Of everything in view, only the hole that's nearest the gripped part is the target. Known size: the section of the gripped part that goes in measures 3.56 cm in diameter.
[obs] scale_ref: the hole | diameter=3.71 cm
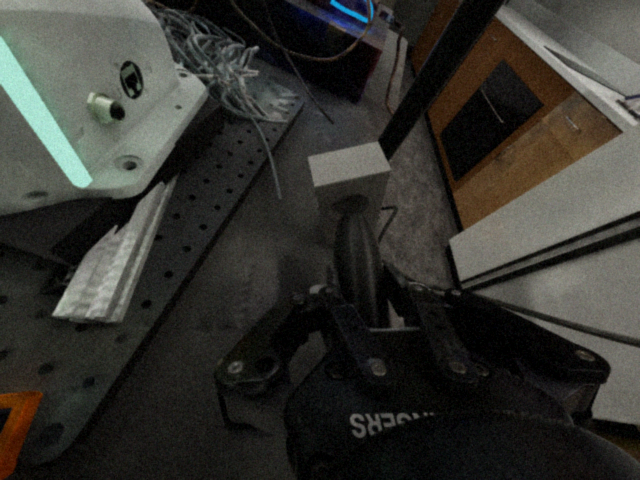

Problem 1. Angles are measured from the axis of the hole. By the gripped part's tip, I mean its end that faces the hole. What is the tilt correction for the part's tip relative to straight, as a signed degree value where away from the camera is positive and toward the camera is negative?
+4.3°
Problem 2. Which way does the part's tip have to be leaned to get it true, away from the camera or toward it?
Away
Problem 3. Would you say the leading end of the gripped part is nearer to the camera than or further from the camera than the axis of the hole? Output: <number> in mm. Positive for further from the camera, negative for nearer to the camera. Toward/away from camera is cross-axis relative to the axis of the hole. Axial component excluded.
0.0
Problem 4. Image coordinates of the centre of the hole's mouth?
x=349, y=207
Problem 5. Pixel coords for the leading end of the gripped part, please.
x=352, y=218
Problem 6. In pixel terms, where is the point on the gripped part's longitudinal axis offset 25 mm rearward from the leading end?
x=355, y=245
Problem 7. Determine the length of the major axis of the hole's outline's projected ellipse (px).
42
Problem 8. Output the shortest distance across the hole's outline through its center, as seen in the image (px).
23
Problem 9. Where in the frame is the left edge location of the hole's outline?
x=329, y=214
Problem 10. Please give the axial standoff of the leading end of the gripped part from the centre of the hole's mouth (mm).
11.8
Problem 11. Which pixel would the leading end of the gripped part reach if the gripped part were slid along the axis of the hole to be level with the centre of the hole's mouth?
x=349, y=207
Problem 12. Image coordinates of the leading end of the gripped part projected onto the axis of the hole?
x=352, y=218
